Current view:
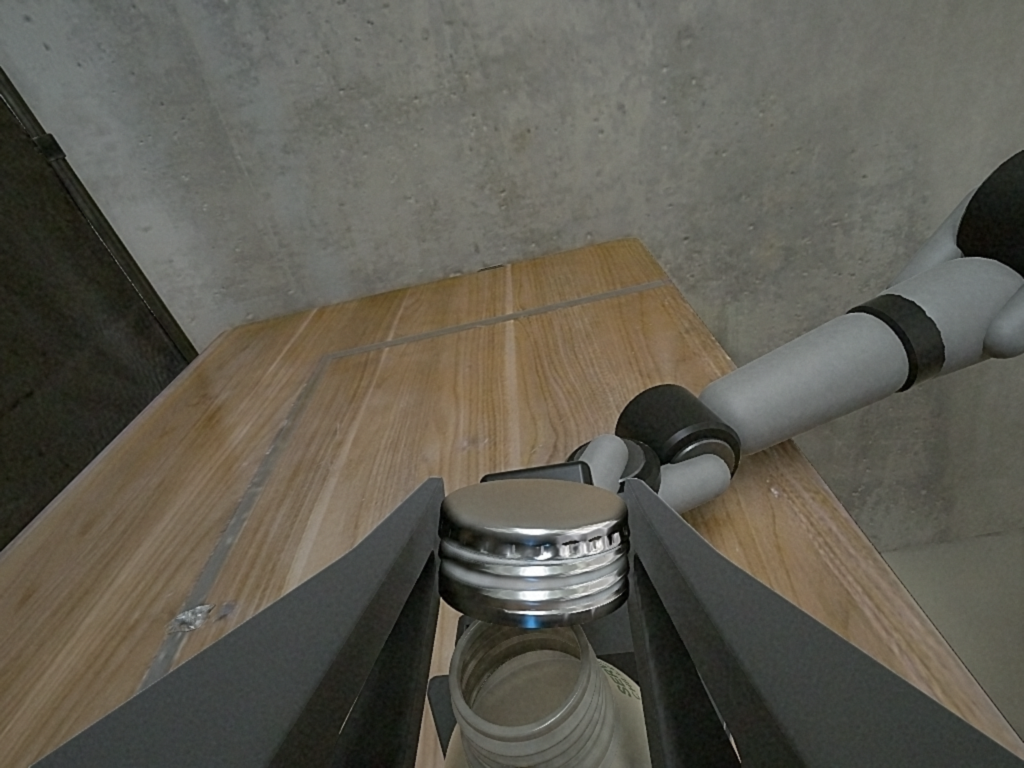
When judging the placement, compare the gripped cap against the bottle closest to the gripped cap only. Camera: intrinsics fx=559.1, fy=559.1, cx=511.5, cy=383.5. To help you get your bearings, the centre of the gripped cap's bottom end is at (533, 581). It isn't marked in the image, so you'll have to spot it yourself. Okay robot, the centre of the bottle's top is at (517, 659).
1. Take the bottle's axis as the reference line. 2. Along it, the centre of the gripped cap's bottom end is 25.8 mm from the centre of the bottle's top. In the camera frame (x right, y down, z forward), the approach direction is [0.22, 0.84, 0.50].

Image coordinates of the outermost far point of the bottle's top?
(500, 602)
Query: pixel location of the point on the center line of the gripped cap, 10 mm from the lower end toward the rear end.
(533, 532)
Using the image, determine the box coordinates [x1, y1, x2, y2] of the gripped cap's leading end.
[437, 547, 629, 628]
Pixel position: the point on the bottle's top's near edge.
(539, 730)
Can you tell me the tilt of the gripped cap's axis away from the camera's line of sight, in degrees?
67
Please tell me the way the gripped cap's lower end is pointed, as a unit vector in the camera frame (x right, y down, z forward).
[0.00, 1.00, 0.06]
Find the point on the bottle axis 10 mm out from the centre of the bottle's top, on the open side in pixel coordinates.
(507, 632)
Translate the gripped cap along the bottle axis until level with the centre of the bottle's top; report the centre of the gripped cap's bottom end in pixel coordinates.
(556, 657)
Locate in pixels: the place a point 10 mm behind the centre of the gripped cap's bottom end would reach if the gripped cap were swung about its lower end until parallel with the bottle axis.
(522, 546)
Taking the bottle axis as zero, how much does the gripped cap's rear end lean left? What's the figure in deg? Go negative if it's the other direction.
-18
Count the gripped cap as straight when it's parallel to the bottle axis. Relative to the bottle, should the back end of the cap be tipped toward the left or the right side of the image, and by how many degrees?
Toward the left side, 18 degrees
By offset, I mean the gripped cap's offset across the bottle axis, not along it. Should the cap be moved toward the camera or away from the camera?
away from the camera
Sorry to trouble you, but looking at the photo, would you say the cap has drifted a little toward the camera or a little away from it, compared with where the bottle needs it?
toward
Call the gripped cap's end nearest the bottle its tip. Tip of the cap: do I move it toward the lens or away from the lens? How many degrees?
Away from the lens, 24°
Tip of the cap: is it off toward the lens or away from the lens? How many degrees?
Toward the lens, 24°
